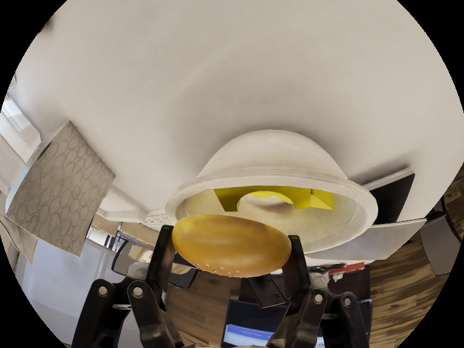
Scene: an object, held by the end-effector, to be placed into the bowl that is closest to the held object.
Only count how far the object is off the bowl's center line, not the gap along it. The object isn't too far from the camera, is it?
No, it isn't.
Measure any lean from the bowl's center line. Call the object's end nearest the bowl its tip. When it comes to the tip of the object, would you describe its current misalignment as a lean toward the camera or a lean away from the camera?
Away
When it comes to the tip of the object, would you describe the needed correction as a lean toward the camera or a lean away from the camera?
Toward
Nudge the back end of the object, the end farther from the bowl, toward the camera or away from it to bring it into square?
Away from it
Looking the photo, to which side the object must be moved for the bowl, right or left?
Right
